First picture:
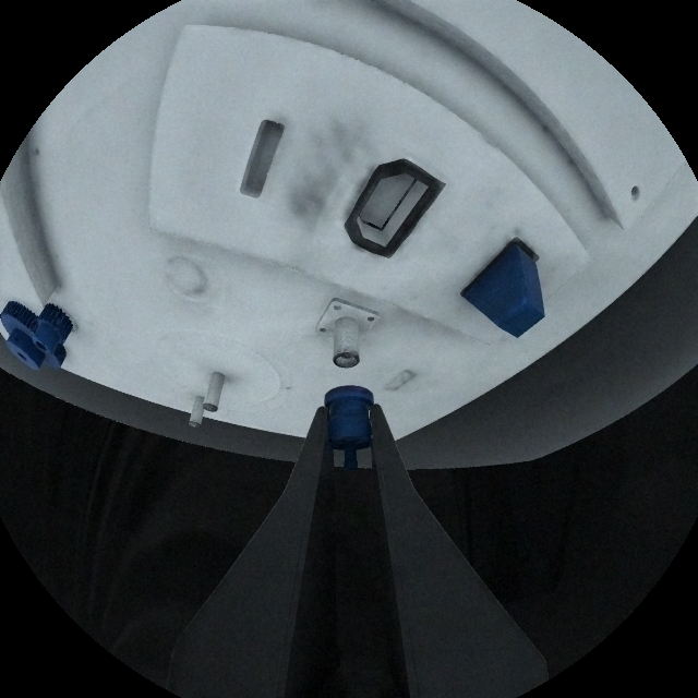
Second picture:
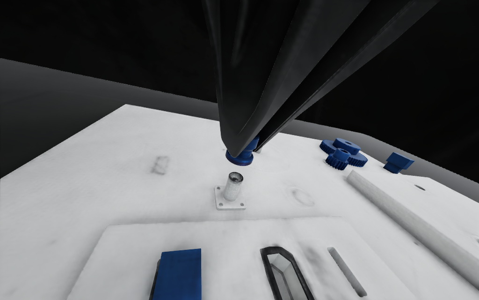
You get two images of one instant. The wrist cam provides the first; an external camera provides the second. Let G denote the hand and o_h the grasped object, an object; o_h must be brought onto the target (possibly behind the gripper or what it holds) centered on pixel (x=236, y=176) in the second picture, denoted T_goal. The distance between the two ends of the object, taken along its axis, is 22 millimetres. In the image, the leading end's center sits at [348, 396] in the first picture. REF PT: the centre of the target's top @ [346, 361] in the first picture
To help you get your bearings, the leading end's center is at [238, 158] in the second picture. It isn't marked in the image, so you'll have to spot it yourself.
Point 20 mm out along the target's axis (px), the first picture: [346, 422]
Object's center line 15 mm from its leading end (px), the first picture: [350, 445]
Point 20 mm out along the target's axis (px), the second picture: [246, 144]
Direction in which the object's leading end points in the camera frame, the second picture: [-0.25, 0.85, 0.46]
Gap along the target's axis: 11.1 mm
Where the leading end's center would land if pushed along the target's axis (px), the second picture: [233, 174]
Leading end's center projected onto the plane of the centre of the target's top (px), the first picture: [348, 364]

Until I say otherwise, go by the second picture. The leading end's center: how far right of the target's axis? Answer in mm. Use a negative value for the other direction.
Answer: -1.8

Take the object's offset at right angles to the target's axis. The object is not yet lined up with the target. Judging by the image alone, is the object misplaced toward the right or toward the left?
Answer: Toward the left

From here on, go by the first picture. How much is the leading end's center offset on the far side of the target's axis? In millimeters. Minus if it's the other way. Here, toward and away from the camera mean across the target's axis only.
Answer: +1.7

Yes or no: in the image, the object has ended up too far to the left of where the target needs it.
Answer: No

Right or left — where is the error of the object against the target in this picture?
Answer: Right

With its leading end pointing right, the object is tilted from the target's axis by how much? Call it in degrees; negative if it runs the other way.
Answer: -1
